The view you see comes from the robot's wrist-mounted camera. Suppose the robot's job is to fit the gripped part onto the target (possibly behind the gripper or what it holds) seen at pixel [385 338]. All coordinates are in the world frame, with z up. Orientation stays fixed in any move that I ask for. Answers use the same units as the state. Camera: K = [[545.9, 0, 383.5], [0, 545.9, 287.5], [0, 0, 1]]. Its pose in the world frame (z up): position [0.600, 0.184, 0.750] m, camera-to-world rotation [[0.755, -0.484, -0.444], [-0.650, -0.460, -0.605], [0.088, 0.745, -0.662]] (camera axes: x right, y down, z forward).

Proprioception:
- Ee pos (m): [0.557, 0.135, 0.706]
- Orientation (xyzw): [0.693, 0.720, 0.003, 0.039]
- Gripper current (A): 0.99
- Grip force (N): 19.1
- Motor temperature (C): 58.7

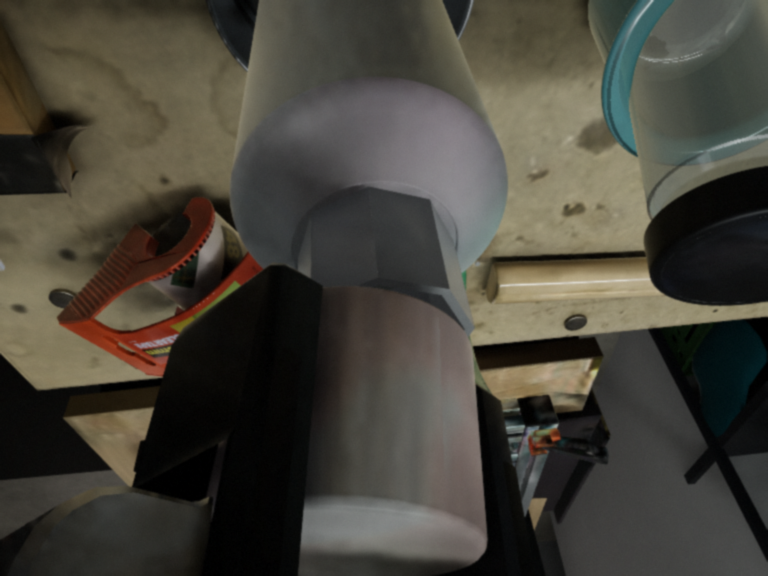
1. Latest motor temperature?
58.7 C
